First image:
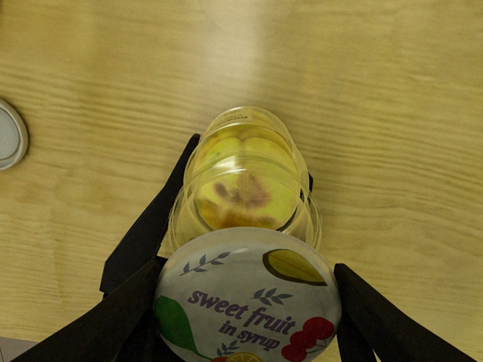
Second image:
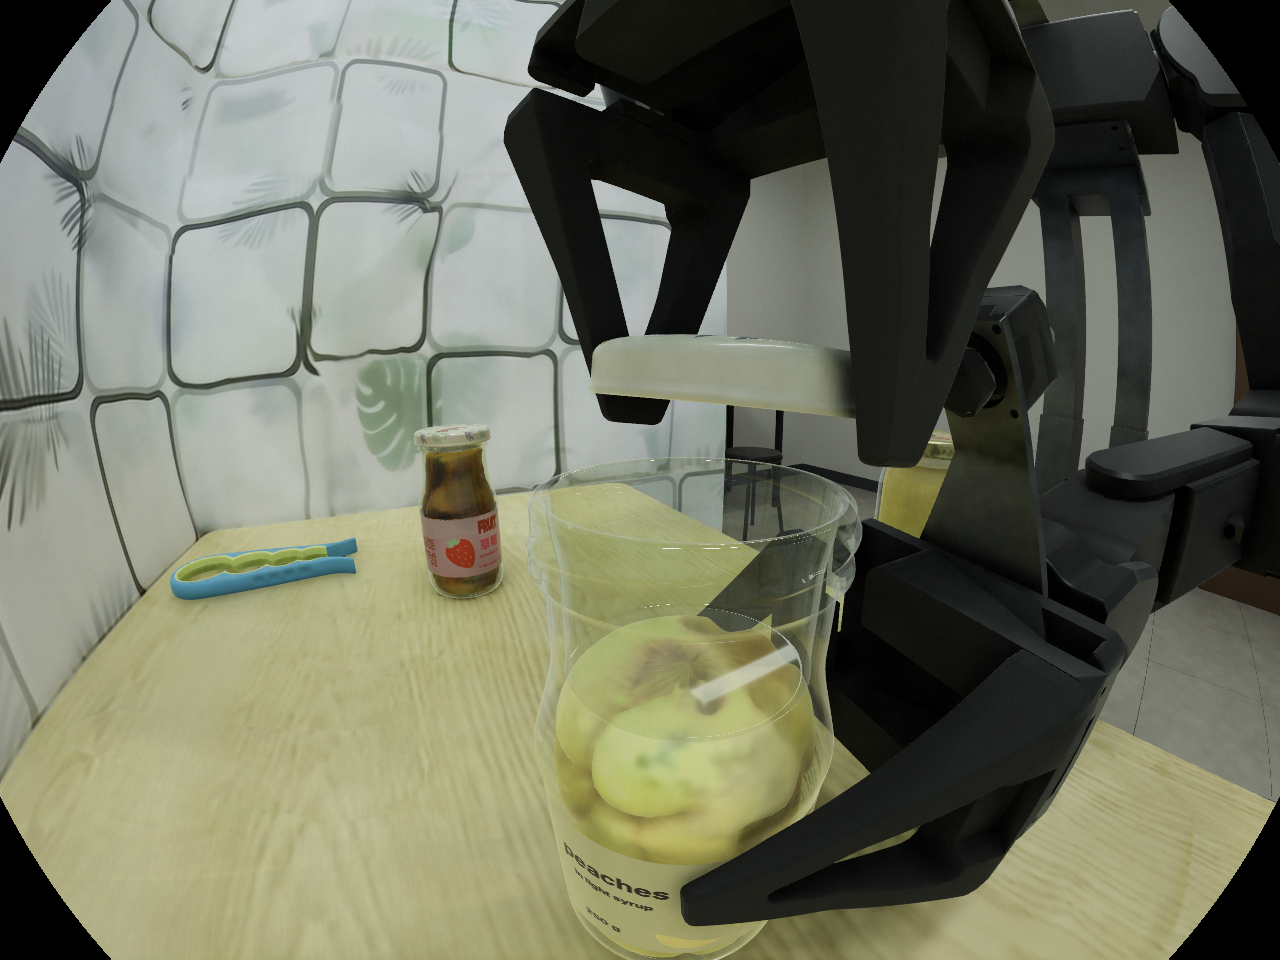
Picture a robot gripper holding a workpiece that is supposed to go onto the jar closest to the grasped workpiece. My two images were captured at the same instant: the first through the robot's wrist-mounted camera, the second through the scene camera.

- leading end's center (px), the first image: [246, 300]
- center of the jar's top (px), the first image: [244, 240]
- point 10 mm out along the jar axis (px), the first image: [243, 256]
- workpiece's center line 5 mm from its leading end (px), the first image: [246, 312]
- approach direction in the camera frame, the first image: [0.02, -0.36, 0.93]
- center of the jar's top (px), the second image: [693, 486]
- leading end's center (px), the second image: [752, 405]
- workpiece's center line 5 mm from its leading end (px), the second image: [754, 377]
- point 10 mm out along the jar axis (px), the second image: [694, 426]
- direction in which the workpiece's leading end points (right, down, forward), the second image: [-0.07, 0.98, 0.18]
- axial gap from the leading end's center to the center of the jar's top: 13 mm
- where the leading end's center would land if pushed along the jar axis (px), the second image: [750, 473]
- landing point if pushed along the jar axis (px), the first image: [247, 276]
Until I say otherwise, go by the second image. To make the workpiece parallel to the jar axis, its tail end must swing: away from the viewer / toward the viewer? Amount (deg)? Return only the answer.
toward, 4°
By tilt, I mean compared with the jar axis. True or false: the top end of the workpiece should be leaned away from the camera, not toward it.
False
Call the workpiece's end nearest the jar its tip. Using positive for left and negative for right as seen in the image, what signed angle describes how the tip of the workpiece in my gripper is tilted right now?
4°
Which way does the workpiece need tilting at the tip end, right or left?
Right
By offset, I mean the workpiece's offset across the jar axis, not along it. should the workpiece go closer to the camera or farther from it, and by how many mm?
closer to the camera, 12 mm
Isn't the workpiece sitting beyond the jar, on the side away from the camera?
Yes
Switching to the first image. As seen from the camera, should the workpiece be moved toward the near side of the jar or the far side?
near
